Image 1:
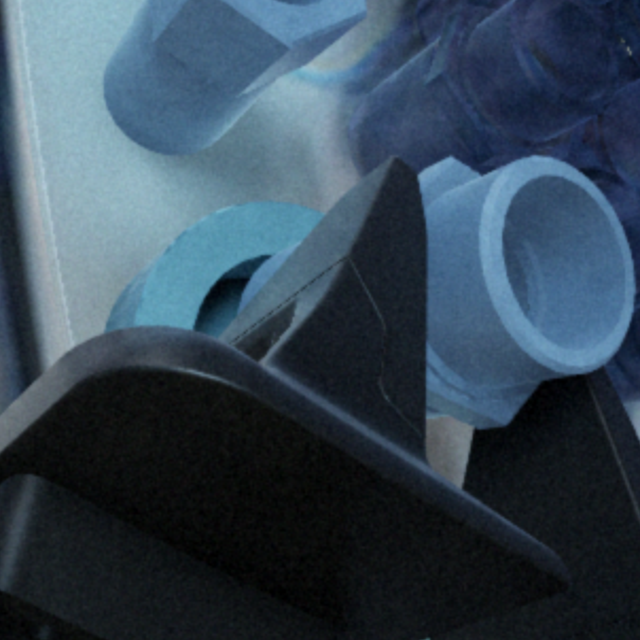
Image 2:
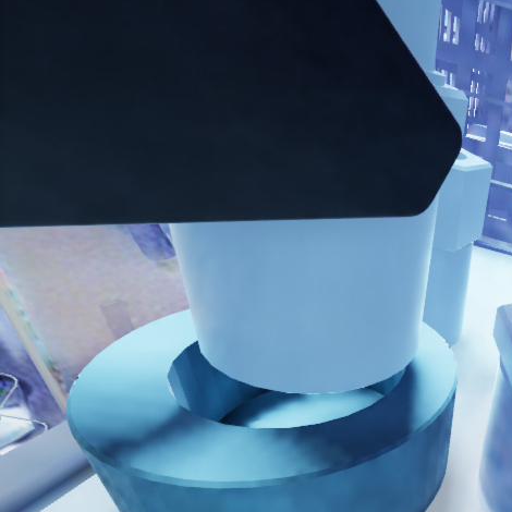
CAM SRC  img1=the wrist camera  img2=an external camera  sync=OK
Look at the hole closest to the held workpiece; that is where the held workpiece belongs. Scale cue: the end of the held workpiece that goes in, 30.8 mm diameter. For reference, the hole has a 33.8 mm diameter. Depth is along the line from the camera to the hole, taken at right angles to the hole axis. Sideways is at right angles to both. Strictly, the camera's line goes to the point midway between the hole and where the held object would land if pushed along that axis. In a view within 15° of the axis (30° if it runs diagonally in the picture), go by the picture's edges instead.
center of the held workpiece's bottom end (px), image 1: [318, 338]
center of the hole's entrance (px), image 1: [287, 352]
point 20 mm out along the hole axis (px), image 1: [343, 332]
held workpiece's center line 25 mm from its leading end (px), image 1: [409, 310]
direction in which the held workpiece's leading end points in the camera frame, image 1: [-0.53, 0.19, 0.83]
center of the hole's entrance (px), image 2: [302, 359]
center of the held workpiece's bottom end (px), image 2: [322, 335]
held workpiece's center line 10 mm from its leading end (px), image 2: [320, 283]
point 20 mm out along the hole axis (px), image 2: [286, 248]
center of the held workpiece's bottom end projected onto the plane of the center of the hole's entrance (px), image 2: [325, 362]
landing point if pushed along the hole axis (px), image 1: [304, 343]

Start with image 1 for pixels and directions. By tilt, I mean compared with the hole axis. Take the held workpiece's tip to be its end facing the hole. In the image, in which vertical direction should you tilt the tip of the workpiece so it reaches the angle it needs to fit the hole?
Down

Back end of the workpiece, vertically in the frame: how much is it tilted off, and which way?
2°, down

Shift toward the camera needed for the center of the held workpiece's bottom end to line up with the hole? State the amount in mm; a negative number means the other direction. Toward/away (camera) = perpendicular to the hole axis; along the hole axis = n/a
3.5

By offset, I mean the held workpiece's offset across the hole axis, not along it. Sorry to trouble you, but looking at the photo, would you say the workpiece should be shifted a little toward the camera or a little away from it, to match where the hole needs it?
toward

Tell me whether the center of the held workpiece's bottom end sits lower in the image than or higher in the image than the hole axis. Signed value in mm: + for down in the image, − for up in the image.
-0.5

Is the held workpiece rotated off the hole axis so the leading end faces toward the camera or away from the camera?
toward

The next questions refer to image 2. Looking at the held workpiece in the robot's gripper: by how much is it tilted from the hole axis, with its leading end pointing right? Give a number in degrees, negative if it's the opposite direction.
-3

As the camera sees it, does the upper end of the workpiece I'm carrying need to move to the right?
No
